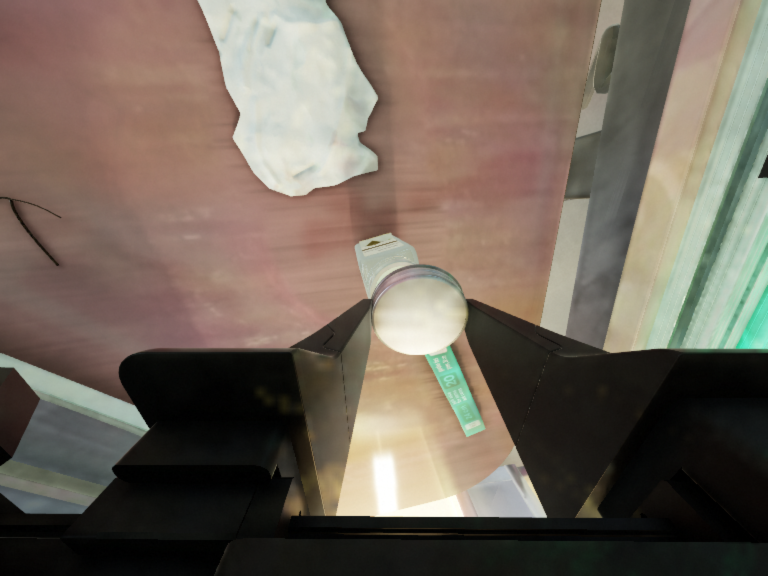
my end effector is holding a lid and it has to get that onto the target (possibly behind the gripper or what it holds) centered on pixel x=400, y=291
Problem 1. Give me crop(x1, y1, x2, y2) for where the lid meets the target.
crop(280, 200, 460, 380)
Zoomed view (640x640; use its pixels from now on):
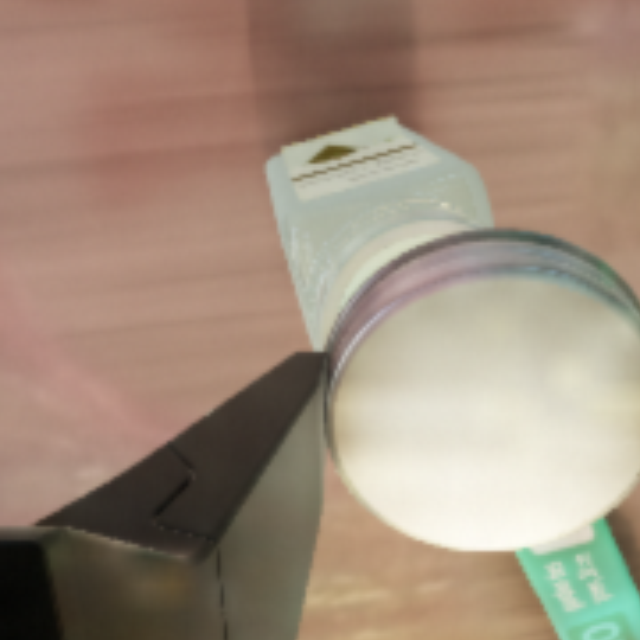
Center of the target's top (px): (428, 325)
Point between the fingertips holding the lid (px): (469, 388)
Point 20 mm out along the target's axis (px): (458, 370)
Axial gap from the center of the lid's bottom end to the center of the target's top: 34.9 mm
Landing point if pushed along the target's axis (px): (428, 298)
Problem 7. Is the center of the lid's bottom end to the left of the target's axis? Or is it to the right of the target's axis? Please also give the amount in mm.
Left, 0.3 mm
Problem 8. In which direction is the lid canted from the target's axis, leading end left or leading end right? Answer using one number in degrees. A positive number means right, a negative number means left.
+10
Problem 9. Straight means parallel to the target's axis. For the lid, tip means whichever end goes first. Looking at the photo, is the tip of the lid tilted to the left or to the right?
To the right.
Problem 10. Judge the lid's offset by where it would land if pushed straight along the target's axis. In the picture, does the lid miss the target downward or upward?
It misses upward in the picture.
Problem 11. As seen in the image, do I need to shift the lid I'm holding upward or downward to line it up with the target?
downward
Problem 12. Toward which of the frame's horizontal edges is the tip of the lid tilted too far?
Toward the top edge
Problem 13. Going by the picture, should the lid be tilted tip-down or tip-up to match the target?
tip-down
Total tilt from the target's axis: 13°
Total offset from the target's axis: 5.0 mm
